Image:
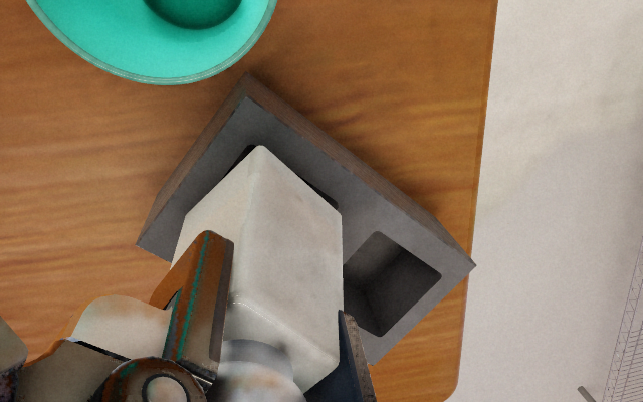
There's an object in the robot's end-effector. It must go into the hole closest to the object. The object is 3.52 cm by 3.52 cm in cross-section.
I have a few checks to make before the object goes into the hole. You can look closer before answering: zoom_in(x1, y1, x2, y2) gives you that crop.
zoom_in(70, 22, 450, 402)
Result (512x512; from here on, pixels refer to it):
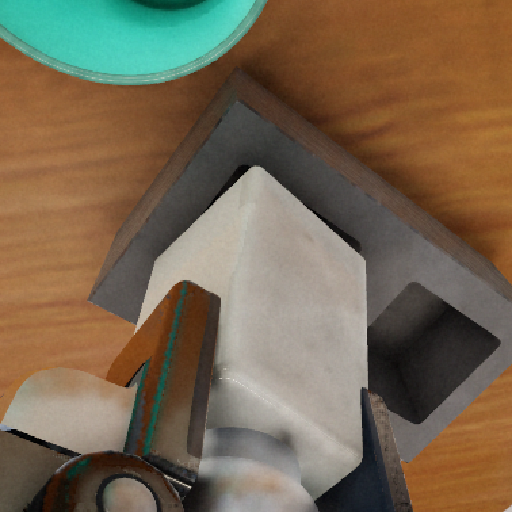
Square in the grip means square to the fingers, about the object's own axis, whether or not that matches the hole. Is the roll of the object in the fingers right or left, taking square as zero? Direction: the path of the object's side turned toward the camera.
Right
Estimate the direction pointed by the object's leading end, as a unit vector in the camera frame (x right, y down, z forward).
[-0.05, -0.50, 0.87]
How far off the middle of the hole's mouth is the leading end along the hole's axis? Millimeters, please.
4.0 mm
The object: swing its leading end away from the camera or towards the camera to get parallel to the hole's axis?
Away
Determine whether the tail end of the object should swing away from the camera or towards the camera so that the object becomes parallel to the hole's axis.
Towards
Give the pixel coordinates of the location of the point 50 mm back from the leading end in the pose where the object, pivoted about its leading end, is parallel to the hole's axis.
(275, 415)
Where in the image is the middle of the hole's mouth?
(260, 262)
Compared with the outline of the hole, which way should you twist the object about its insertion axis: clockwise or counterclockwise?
Twist it counterclockwise.
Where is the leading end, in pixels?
(261, 261)
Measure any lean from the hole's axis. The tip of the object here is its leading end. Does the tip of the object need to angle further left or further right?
Further left
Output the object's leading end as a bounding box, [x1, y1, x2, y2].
[152, 160, 368, 345]
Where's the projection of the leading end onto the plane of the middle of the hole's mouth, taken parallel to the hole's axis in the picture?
(260, 253)
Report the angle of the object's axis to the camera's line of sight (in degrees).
32°
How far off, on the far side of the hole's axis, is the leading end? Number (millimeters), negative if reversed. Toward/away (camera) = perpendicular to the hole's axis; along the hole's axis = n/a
-2.3
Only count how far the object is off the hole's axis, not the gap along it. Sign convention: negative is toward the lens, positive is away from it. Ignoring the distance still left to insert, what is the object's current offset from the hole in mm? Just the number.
-2.3
